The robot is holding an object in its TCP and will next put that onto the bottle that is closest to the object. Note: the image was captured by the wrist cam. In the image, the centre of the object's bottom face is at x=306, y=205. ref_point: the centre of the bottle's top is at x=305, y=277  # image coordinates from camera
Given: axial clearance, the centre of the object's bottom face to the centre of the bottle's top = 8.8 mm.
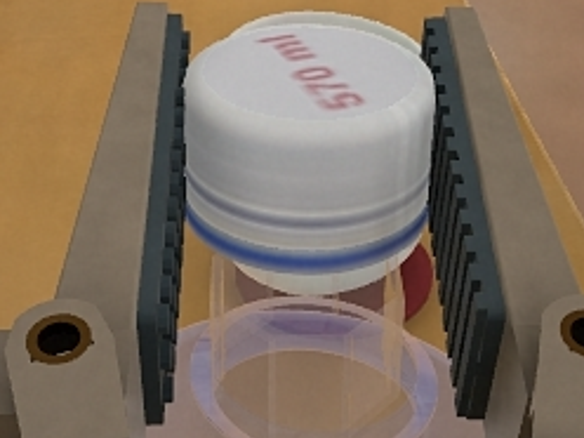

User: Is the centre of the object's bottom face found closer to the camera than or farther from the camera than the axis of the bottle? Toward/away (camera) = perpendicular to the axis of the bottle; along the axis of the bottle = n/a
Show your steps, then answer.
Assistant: Lower end at x=306, y=205, bottle at x=305, y=277
Gap along the axis ≈ 8.8 mm
Pushed straight on, it lands at x=306, y=256
Its miss has a component of 21.8 px farther from the camera
Scale that way ≈ 4.39 px/mm
Offset = 21.8 / 4.39 = 5.0 mm
Answer: Farther
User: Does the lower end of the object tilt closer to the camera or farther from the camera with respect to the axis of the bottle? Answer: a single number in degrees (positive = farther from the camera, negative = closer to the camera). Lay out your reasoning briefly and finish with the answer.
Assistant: Lower end at x=306, y=205
20 mm back along its center line: x=310, y=75
If it were straight, that would be at x=308, y=78
The difference has a component of 3.3 px farther from the camera
At about 3.67 px/mm, that's 3.3 / 3.67 = 0.9 mm
Its top leans asin(0.9 / 20) = 3° that way, so its lower end points closer to the camera
Answer: -3
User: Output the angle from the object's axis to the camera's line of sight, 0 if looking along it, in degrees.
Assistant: 58
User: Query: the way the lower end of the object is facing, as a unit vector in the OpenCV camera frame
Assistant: [-0.04, 0.89, 0.45]
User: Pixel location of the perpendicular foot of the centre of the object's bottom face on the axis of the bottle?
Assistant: x=306, y=226
